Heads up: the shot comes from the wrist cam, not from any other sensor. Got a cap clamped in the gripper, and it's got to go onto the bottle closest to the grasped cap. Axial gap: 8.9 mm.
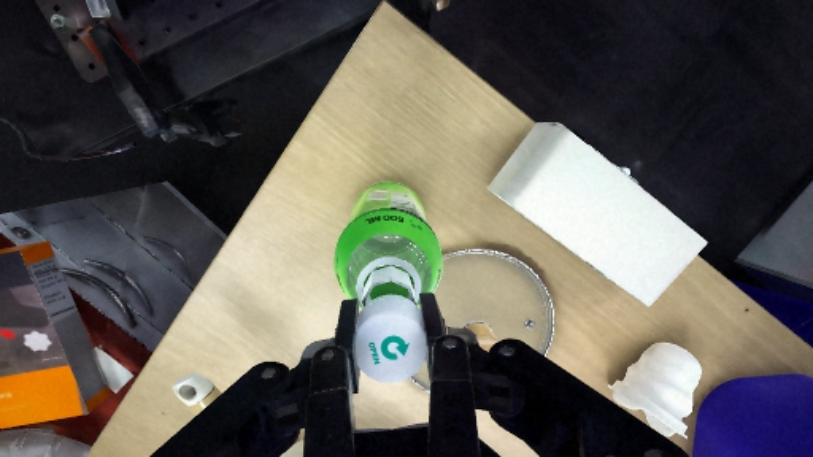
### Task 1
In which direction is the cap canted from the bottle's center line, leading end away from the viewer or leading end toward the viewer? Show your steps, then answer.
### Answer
Leading end at (390, 326)
20 mm back along its center line: (390, 347)
If it were straight, that would be at (390, 351)
The difference has a component of 3.8 px toward the viewer
At about 2.33 px/mm, that's 3.8 / 2.33 = 1.6 mm
Its back end leans asin(1.6 / 20) = 5° that way, so its leading end points away from the viewer
So: Away
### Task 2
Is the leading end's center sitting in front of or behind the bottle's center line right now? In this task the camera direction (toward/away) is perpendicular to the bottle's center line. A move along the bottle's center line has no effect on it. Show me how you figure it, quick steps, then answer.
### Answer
Leading end at (390, 326), bottle at (389, 303)
Gap along the axis ≈ 8.9 mm
Pushed straight on, it lands at (390, 317)
Its miss has a component of 13.9 px away from the viewer
Scale that way ≈ 2.02 px/mm
Offset = 13.9 / 2.02 = 6.9 mm
So: Behind
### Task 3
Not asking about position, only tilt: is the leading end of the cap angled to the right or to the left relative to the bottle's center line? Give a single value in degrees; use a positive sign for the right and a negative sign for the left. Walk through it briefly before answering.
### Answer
Leading end at (390, 326)
20 mm back along its center line: (390, 347)
If it were straight, that would be at (390, 351)
The difference has a component of 0.2 px to the left
At about 2.59 px/mm, that's 0.2 / 2.59 = 0.1 mm
Its back end leans asin(0.1 / 20) = 0° that way
So: 0
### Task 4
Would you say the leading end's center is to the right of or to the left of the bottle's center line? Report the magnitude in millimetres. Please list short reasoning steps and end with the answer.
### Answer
Leading end at (390, 326), bottle at (389, 303)
Gap along the axis ≈ 8.9 mm
Pushed straight on, it lands at (390, 317)
Its miss has a component of 0.8 px to the right
Scale that way ≈ 2.19 px/mm
Offset = 0.8 / 2.19 = 0.4 mm
So: Right, 0.4 mm
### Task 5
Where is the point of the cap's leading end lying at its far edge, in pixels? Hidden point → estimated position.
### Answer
(390, 358)
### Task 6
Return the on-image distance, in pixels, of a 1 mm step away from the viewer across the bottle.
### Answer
2.0
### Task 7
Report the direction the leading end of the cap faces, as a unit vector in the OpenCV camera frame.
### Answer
[-0.04, -0.15, 0.99]
